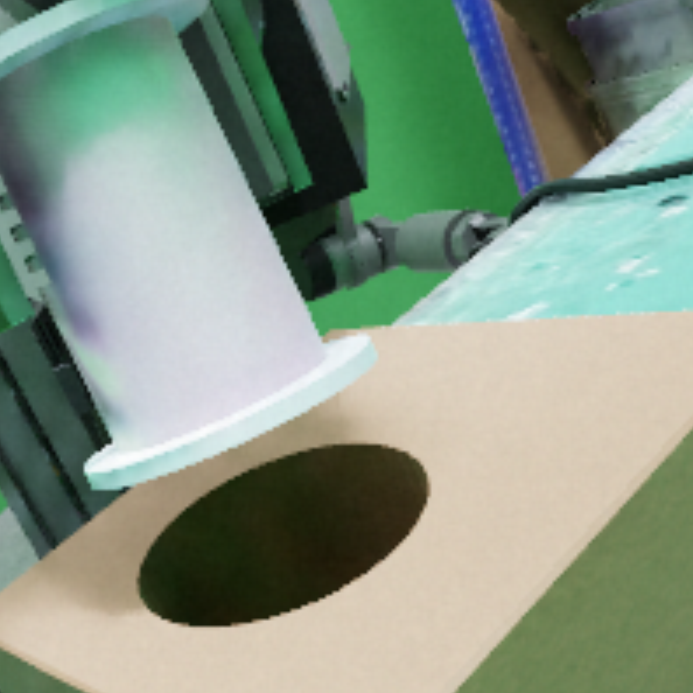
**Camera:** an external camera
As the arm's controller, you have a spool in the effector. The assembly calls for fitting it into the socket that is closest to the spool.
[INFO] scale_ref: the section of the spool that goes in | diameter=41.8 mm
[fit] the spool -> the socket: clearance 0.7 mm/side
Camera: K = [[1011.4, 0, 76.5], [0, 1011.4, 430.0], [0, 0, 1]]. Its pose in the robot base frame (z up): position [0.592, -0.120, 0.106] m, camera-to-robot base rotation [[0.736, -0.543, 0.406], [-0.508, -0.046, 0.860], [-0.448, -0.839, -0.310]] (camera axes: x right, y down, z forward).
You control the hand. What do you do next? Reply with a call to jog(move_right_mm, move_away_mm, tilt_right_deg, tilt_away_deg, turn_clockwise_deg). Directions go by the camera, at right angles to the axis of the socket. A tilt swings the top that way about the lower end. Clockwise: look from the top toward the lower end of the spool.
jog(-0.6, -0.2, 0, -13, 0)
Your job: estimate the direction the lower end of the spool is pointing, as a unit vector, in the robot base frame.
[-0.13, -0.19, -0.97]
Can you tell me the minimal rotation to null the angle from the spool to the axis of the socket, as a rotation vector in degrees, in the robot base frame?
[11, -7, 0]
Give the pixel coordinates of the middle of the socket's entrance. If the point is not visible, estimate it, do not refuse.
[276, 527]
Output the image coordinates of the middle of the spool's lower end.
[230, 419]
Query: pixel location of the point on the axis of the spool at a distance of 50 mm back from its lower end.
[69, 78]
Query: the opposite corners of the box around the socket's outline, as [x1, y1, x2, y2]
[137, 442, 429, 627]
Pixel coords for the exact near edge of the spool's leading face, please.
[241, 442]
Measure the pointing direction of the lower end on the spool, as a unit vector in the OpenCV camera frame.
[0.44, 0.89, 0.09]
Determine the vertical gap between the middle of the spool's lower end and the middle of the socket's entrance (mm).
18 mm
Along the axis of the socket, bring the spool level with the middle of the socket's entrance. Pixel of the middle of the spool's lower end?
[280, 524]
